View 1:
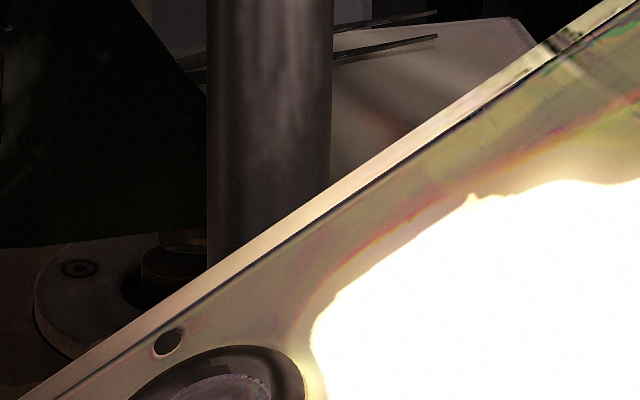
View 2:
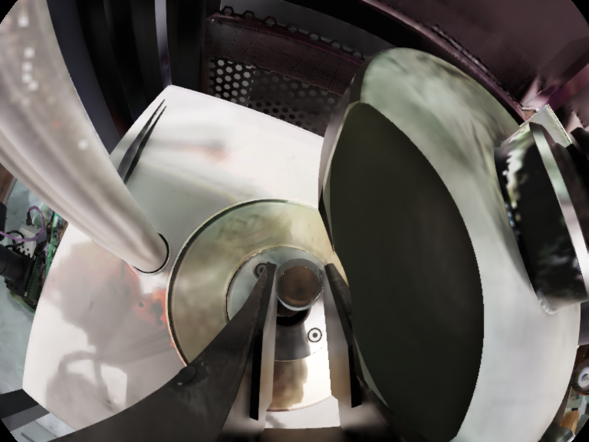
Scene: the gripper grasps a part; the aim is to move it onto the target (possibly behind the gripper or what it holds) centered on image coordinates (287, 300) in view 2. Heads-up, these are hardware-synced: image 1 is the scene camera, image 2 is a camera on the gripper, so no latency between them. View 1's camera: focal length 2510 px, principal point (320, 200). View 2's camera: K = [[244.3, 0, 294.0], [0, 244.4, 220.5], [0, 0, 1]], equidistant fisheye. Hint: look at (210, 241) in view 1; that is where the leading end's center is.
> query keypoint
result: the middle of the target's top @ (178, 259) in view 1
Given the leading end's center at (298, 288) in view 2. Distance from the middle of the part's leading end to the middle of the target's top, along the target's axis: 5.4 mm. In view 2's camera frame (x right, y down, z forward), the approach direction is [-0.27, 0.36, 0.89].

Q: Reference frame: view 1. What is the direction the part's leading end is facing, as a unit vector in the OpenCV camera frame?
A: [0.05, 0.98, 0.21]
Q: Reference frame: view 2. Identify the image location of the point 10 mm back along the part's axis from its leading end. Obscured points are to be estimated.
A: (298, 284)
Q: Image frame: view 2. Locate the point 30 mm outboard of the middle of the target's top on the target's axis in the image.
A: (304, 296)
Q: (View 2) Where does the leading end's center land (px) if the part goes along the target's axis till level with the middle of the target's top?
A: (295, 289)
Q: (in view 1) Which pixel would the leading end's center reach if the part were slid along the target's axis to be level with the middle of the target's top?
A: (210, 261)
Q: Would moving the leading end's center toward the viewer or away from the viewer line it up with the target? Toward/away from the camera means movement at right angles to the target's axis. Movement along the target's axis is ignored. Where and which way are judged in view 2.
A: toward
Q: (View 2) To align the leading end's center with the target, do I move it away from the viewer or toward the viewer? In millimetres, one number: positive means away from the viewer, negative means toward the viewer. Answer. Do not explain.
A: -6.1
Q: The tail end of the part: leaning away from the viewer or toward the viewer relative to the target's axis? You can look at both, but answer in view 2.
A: toward
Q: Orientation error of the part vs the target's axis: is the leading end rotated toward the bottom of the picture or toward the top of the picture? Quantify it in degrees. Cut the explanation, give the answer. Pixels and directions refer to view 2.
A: down, 9°
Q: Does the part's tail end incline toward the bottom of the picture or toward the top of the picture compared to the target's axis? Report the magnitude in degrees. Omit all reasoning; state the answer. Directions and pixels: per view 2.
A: up, 9°
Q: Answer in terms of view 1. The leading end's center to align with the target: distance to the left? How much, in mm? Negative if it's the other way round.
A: 7.6
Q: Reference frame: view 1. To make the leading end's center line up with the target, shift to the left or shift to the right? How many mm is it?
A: left, 7.6 mm
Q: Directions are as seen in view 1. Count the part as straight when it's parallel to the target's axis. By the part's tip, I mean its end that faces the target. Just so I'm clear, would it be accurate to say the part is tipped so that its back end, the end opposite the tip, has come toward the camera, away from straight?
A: No
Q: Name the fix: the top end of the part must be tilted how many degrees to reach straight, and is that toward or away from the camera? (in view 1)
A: 16 degrees toward the camera
